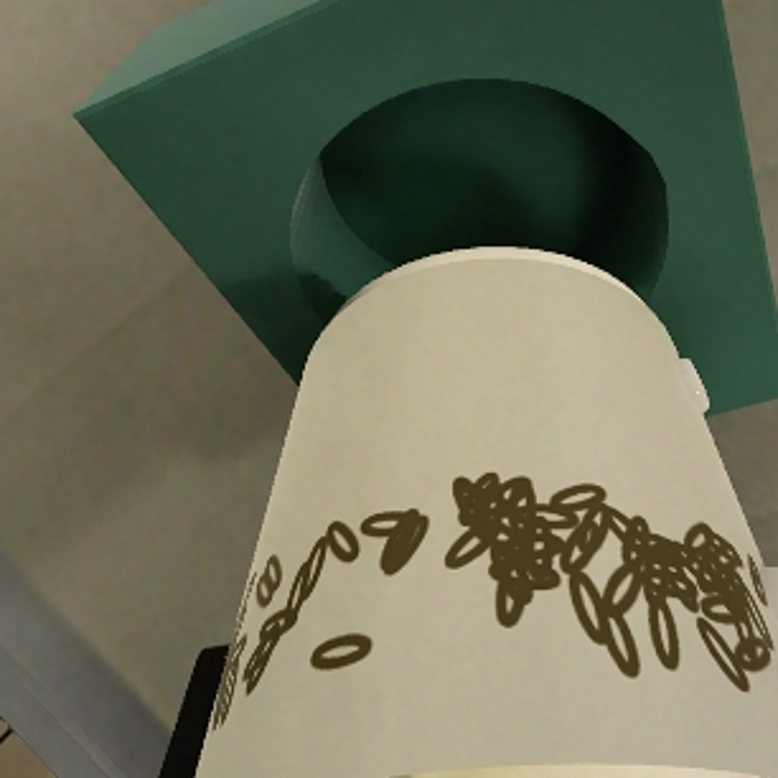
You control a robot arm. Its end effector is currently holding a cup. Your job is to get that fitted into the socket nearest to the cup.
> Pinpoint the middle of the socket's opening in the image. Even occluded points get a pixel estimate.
(481, 257)
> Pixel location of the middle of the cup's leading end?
(489, 375)
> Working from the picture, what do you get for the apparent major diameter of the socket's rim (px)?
381 px
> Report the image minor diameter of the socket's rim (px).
306 px
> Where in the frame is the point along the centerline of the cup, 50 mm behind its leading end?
(509, 692)
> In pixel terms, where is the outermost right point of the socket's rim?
(671, 247)
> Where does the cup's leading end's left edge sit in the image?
(321, 385)
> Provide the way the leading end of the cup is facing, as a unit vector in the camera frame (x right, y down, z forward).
[-0.03, -0.66, 0.75]
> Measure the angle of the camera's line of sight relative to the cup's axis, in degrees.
48 deg
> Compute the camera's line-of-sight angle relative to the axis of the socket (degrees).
36 deg
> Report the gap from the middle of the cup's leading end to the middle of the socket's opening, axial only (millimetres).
15.6 mm
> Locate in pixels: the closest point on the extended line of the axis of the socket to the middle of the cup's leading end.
(485, 315)
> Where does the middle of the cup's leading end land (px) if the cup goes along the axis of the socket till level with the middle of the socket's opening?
(486, 316)
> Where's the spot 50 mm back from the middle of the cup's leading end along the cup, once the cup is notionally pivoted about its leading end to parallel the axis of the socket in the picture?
(507, 686)
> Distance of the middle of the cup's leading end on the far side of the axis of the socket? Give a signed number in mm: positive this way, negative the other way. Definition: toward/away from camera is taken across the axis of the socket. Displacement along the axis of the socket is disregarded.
13.8
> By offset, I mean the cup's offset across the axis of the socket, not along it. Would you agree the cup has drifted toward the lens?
No
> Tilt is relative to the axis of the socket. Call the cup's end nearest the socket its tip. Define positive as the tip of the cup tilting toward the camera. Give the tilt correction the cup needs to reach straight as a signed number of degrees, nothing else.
-2
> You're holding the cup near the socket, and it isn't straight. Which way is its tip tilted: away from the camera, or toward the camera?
toward
